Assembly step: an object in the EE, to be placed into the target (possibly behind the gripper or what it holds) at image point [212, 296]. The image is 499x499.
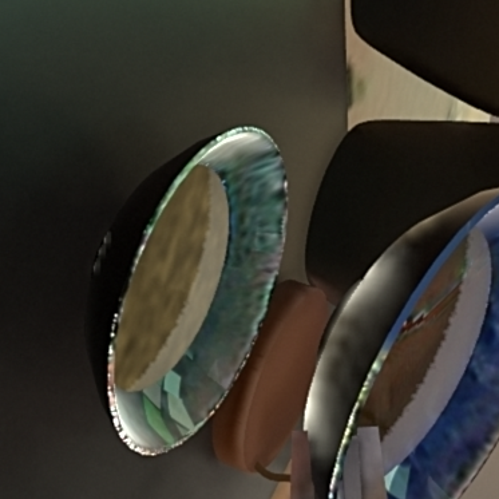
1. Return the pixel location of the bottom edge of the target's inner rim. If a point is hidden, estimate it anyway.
x=159, y=448
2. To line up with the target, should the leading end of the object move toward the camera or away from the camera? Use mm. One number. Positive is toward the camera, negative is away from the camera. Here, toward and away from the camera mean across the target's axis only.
-15
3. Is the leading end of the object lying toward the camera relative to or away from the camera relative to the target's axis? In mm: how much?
toward, 15 mm
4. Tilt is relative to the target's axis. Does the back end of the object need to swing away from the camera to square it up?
Yes
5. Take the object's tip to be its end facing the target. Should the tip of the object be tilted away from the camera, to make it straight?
No
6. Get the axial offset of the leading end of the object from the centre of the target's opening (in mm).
41 mm
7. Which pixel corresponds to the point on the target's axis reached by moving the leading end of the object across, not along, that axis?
x=366, y=352
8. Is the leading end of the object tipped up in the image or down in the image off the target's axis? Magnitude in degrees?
up, 7.4°
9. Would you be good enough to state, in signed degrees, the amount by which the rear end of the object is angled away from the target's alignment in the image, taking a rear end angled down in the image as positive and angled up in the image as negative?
+7.4°
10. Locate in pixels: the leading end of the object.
x=359, y=333
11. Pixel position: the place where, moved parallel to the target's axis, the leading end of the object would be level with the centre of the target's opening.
x=193, y=273
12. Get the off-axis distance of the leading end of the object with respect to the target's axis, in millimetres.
15 mm
